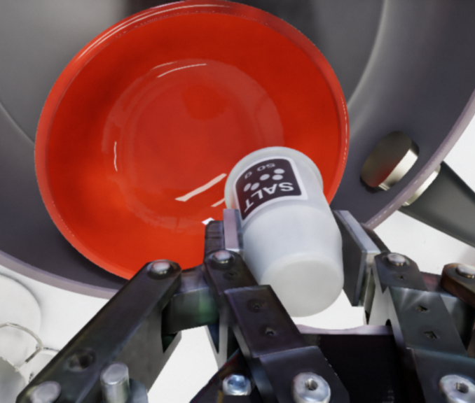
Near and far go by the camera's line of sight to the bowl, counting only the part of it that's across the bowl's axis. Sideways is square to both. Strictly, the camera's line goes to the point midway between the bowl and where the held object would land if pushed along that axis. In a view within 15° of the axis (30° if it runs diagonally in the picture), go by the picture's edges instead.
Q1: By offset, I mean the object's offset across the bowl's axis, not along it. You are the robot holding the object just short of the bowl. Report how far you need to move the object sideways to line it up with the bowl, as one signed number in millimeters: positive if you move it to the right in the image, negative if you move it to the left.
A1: -26.7 mm
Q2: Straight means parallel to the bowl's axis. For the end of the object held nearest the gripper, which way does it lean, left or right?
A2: left
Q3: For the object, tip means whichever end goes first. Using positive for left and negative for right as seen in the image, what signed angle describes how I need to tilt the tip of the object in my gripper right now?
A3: 8°
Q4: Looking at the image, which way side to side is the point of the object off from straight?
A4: Right
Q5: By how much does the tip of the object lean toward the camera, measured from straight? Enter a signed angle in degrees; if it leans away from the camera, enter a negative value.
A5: -8°
